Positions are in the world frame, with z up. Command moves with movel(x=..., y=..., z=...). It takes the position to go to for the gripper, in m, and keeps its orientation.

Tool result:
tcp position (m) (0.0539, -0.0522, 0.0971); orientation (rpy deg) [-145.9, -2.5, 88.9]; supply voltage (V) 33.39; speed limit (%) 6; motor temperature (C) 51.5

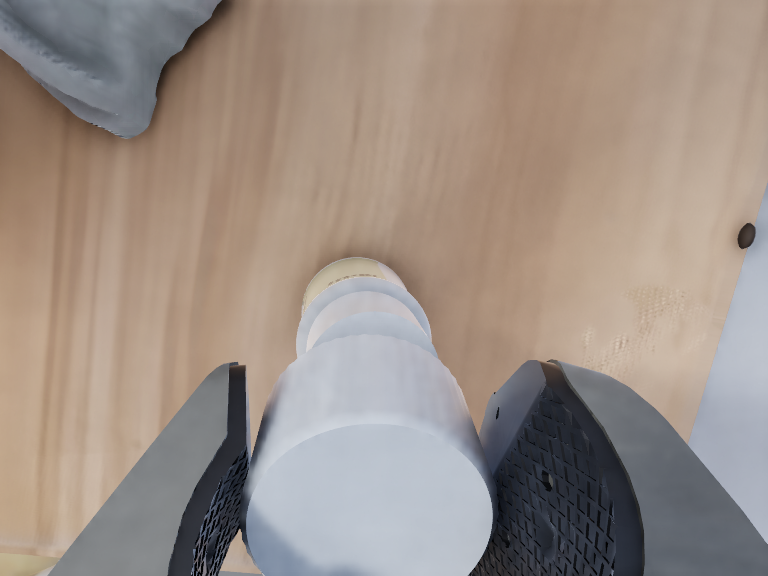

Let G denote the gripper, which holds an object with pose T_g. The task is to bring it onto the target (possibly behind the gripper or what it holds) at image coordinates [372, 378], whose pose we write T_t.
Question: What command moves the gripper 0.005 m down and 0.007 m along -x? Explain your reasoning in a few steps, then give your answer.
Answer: Now at (0.0539, -0.0522, 0.0971)
Move by (-0.0070, 0.0000, -0.0050)
x: 0.0539 - 0.0070 = 0.0469
y: -0.0522 + 0.0000 = -0.0522
z: 0.0971 - 0.0050 = 0.0921
Answer: movel(x=0.0469, y=-0.0522, z=0.0921)
